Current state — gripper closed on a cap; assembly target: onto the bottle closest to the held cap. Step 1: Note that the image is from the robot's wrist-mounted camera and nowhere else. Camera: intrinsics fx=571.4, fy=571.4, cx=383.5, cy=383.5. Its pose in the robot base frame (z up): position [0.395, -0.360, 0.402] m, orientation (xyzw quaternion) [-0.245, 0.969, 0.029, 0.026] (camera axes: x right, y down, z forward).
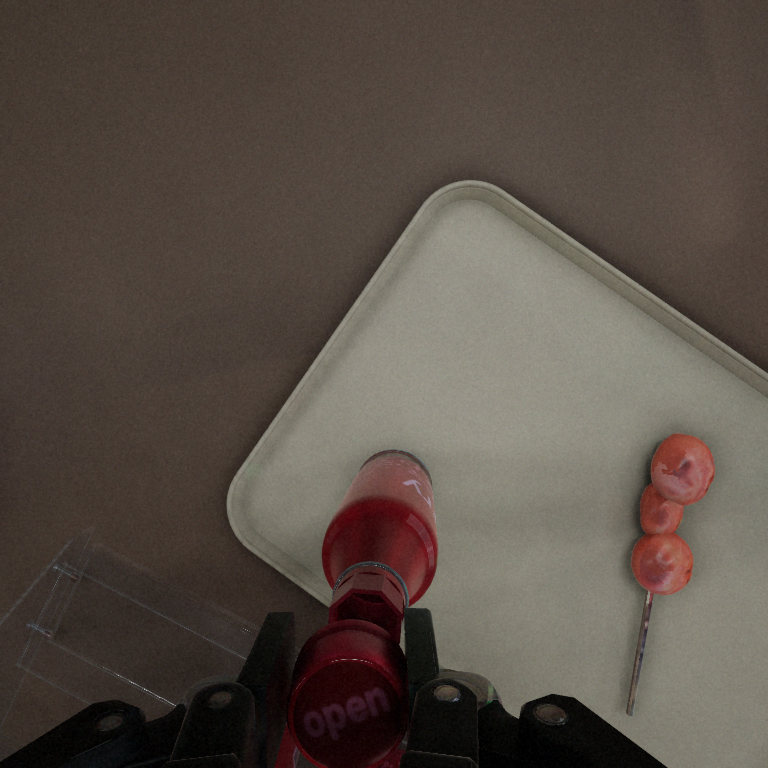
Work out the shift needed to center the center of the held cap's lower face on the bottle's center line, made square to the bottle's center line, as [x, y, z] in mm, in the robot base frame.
[-0.8, 0.8, 0.0]
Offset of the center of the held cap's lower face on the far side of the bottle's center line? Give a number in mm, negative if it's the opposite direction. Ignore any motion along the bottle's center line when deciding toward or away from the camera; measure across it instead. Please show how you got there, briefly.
Leading end at (351, 676), bottle at (364, 625)
Gap along the axis ≈ 30.4 mm
Pushed straight on, it lands at (363, 621)
Its miss has a component of 3.0 px to the near side
Scale that way ≈ 3.17 px/mm
Offset = 3.0 / 3.17 = 0.9 mm
Final answer: -0.9
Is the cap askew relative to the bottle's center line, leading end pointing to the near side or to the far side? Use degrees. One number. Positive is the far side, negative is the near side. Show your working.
Leading end at (351, 676)
10 mm back along its center line: (349, 697)
If it were straight, that would be at (346, 700)
The difference has a component of 2.7 px to the near side
At about 4.09 px/mm, that's 2.7 / 4.09 = 0.7 mm
Its back end leans asin(0.7 / 10) = 4° that way, so its leading end points to the far side
Final answer: 4
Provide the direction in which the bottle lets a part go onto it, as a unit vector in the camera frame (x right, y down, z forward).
[0.07, -0.04, 1.00]
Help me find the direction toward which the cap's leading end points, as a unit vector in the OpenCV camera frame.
[-0.01, 0.01, 1.00]
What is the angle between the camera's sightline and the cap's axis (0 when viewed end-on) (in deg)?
27 deg
